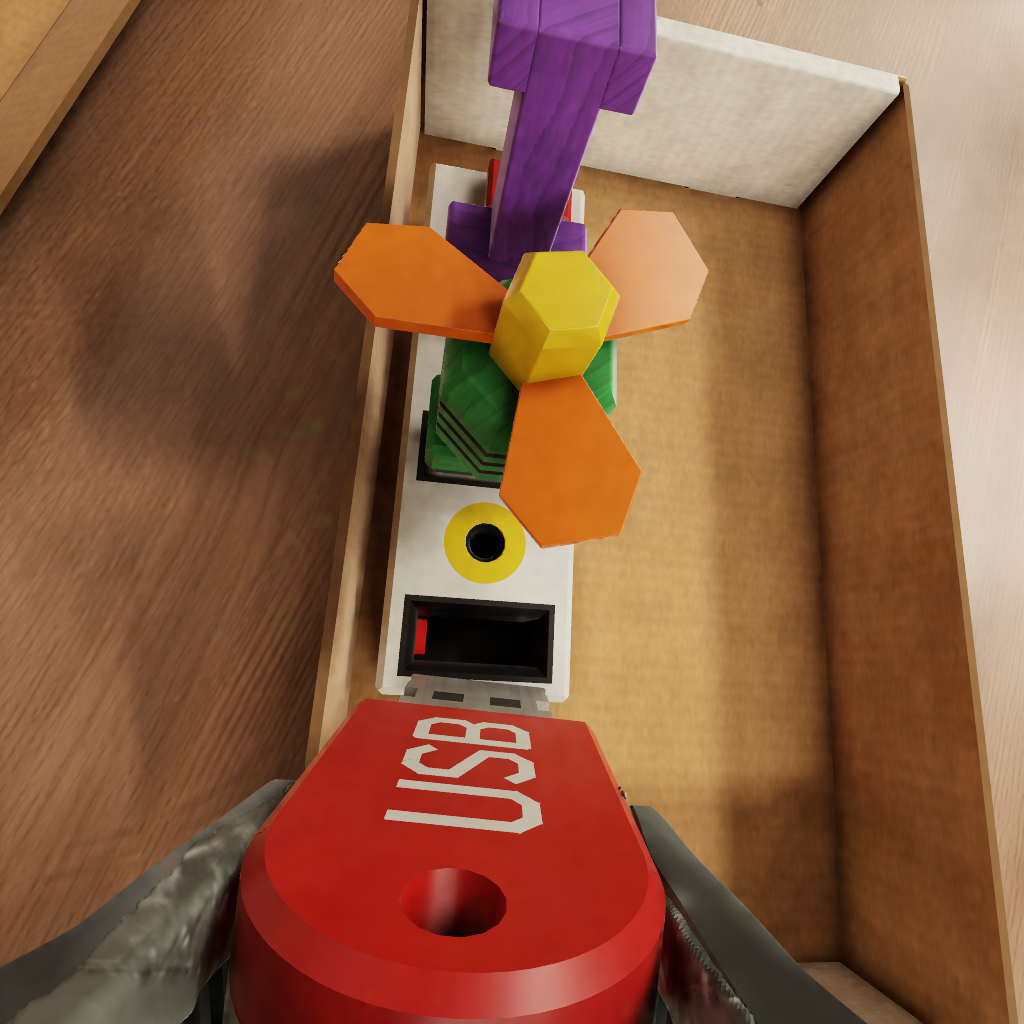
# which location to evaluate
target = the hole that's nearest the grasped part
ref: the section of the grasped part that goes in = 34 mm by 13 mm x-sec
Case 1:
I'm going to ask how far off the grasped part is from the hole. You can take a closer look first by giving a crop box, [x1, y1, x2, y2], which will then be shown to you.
[260, 494, 790, 1024]
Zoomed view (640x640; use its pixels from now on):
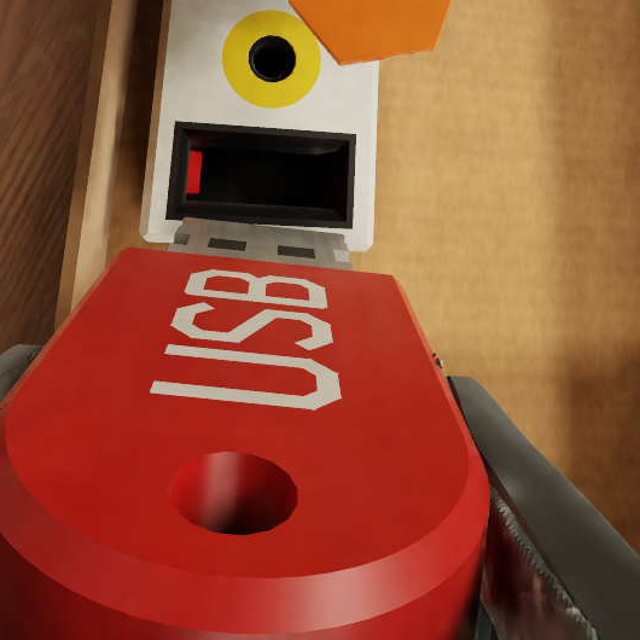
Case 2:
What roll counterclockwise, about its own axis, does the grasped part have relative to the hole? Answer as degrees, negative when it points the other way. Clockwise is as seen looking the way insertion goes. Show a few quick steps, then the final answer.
Across its leading end, its midline runs from (182, 245) to (339, 262)
Matched to the hole, that would run from (182, 248) to (339, 259)
So it's rolled about 2° clockwise
Final answer: -2
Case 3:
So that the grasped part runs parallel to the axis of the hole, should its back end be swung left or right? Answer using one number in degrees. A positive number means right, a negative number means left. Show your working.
Leading end at (261, 253)
50 mm back along its center line: (249, 359)
If it were straight, that would be at (301, 283)
The difference has a component of 49.8 px left
At about 6.86 px/mm, that's 49.8 / 6.86 = 7.3 mm
Its back end leans asin(7.3 / 50) = 8° that way, so its leading end points right
Final answer: 8
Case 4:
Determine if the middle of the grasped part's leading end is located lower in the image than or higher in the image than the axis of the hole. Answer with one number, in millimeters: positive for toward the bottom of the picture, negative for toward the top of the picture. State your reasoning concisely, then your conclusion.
Leading end at (261, 253), hole at (264, 175)
Gap along the axis ≈ 9.6 mm
Pushed straight in, it lands at (256, 249)
Its miss has a component of 74.6 px toward the bottom of the picture
Scale that way ≈ 4.53 px/mm
Offset = 74.6 / 4.53 = 16.5 mm
Final answer: 16.5
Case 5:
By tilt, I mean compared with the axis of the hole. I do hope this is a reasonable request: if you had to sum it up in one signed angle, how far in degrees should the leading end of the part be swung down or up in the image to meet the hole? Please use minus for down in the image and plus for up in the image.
-12°
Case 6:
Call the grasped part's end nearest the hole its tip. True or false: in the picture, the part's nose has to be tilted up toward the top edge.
False
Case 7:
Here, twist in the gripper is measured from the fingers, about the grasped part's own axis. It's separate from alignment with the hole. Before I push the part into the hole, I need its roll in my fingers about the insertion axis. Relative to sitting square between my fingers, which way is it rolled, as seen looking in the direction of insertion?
Clockwise
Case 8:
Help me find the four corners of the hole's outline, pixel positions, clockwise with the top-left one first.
(182, 129), (348, 141), (344, 220), (174, 211)
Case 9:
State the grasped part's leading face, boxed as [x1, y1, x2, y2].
[179, 215, 342, 291]
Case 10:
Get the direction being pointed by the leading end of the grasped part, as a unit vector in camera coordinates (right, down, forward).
[-0.03, 0.02, 1.00]
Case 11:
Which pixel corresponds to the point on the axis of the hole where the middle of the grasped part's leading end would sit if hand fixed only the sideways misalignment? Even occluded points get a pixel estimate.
(269, 174)
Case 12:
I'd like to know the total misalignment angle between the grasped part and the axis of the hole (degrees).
15 deg
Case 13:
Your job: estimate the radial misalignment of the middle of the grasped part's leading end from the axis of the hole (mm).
16.6 mm
